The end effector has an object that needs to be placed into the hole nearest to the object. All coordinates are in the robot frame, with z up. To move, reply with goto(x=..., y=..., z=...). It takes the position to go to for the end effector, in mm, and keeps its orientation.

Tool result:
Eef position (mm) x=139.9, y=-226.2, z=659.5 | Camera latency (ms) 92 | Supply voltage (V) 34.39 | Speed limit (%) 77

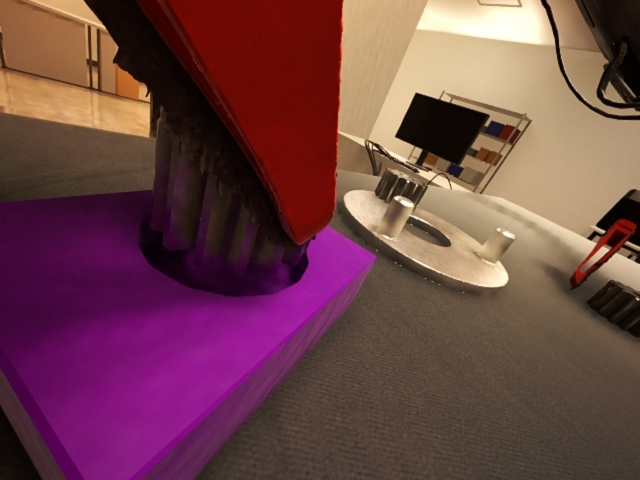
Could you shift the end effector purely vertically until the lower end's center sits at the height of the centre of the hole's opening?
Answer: goto(x=139.9, y=-226.2, z=657.0)
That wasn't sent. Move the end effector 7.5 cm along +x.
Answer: goto(x=214.9, y=-226.2, z=659.5)
